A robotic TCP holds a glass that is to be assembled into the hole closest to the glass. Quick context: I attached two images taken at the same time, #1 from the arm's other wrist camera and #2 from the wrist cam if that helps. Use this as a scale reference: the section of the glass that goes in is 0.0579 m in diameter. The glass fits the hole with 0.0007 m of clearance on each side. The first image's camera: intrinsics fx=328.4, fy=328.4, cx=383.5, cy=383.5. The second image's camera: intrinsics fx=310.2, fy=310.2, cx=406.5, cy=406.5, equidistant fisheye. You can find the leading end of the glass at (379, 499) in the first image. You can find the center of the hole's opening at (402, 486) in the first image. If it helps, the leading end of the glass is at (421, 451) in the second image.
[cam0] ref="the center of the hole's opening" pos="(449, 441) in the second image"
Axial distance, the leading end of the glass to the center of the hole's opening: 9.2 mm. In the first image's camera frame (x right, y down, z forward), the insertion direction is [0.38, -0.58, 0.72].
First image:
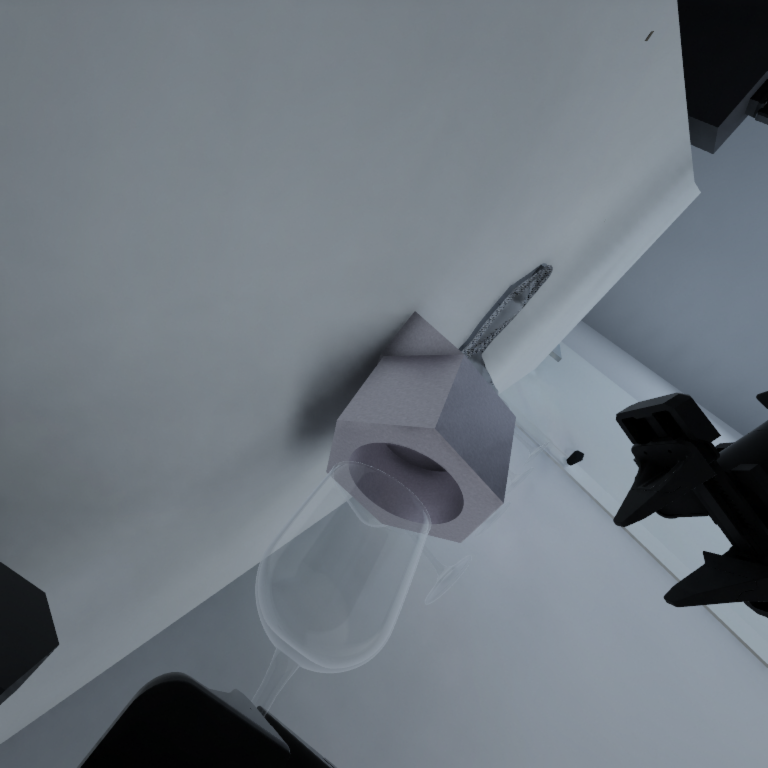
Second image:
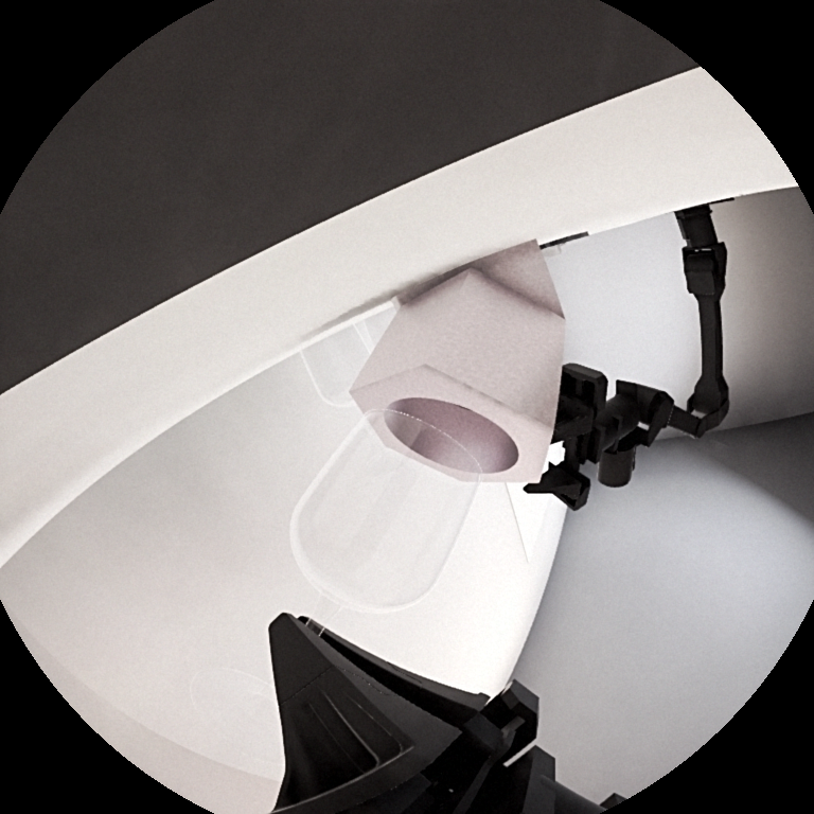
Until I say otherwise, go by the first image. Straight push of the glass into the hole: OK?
No. Tilt the glass's tail end 5 deg right and 4 deg closer to the camera, pivoting on its leading end. Shift the glass 8 mm right and 5 mm closer to the camera. Then push it straight in.
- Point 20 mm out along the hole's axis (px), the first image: (387, 522)
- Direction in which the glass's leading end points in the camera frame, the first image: [0.47, -0.60, 0.64]
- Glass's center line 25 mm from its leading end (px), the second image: (390, 504)
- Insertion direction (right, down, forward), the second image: [0.38, -0.80, 0.46]
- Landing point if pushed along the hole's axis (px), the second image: (429, 432)
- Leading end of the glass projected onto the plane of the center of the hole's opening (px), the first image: (386, 484)
